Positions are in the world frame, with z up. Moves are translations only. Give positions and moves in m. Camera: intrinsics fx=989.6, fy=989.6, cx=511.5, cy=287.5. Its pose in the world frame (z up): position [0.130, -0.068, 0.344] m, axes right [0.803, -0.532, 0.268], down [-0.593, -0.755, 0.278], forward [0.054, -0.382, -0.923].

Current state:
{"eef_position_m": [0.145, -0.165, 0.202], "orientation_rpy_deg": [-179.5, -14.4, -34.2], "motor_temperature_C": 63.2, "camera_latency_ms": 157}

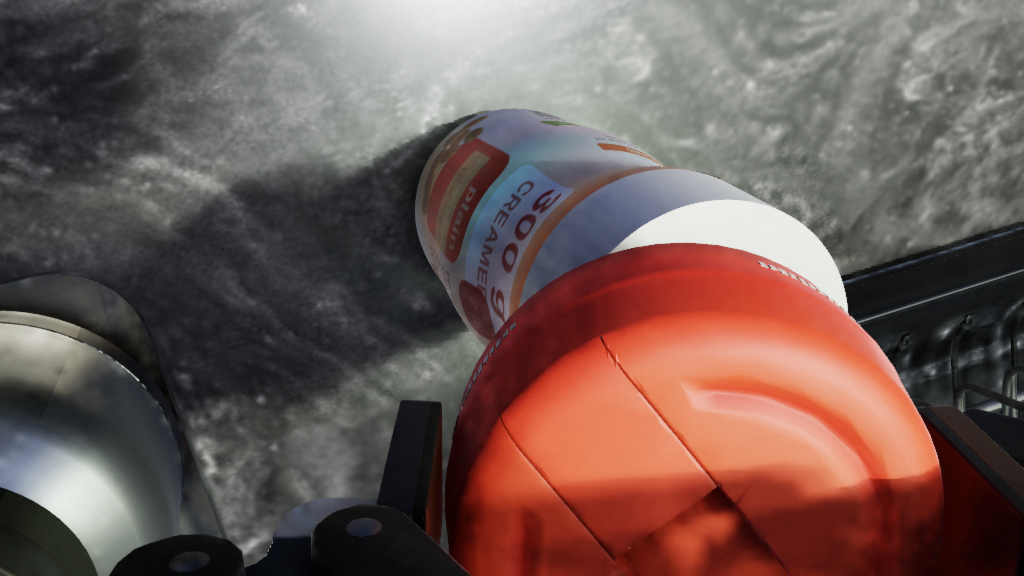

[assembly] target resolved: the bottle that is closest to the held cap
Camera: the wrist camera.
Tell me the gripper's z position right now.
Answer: 0.202
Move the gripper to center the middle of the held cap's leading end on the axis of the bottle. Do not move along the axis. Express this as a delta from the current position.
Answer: [0.021, -0.011, 0.000]
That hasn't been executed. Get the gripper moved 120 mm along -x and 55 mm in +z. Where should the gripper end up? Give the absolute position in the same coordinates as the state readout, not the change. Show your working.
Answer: Now at [0.145, -0.165, 0.202]
Move by [-0.120, 0.000, 0.055]
x: 0.145 - 0.120 = 0.025
y: -0.165 + 0.000 = -0.165
z: 0.202 + 0.055 = 0.257
So: [0.025, -0.165, 0.257]
